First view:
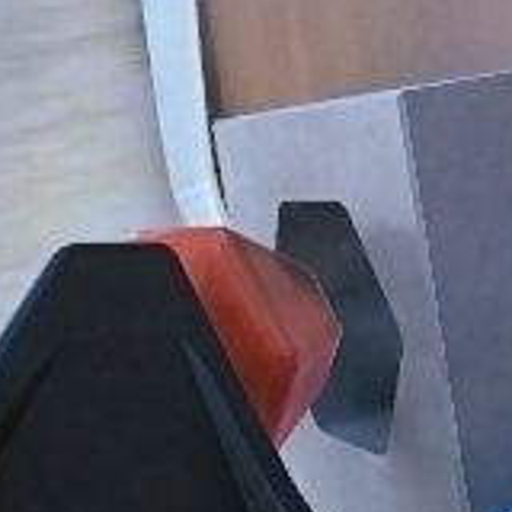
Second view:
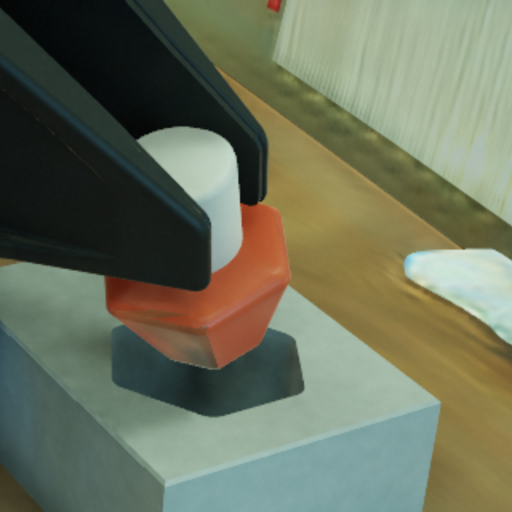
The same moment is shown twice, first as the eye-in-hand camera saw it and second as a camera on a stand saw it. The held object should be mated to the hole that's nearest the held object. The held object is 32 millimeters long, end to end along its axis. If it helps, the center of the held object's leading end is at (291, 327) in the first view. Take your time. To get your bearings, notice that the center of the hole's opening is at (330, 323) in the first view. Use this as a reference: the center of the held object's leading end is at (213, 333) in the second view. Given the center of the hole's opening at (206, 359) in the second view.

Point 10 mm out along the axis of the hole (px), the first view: (249, 344)
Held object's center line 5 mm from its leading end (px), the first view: (259, 335)
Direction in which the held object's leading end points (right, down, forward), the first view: [0.72, -0.12, 0.68]
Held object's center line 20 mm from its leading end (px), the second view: (188, 231)
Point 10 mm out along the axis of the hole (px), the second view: (212, 300)
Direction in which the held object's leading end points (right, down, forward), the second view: [0.13, 0.68, 0.72]
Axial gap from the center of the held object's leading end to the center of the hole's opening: 4.6 mm
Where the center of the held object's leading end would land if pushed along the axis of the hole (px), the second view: (210, 360)
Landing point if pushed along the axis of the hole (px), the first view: (327, 318)
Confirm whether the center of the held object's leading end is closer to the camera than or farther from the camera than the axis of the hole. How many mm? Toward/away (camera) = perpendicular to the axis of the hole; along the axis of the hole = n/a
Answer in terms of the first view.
0.2 mm farther
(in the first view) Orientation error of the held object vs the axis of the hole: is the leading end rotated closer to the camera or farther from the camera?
Farther
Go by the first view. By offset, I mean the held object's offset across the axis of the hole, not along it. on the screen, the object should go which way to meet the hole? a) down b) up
a
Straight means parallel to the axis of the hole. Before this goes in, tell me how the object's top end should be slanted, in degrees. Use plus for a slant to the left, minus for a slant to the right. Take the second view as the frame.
-13.7°
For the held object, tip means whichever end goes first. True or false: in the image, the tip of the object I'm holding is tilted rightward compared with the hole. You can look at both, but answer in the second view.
True
